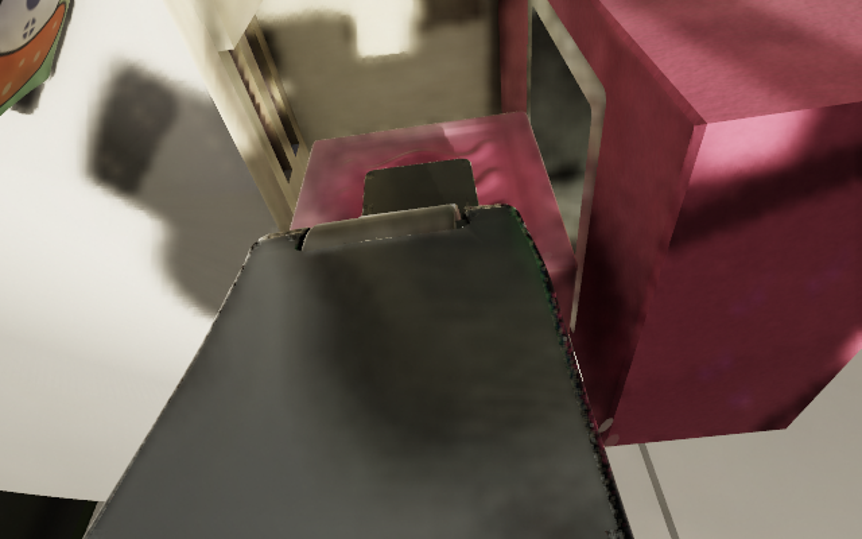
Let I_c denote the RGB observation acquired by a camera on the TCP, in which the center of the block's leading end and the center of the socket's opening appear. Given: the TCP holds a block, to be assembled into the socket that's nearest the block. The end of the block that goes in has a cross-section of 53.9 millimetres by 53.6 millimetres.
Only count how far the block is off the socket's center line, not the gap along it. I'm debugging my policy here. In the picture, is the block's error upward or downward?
Downward
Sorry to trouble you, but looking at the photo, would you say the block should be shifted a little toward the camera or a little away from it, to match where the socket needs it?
away
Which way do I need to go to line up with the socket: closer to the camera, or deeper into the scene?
Deeper into the scene.
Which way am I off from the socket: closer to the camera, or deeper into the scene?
Closer to the camera.
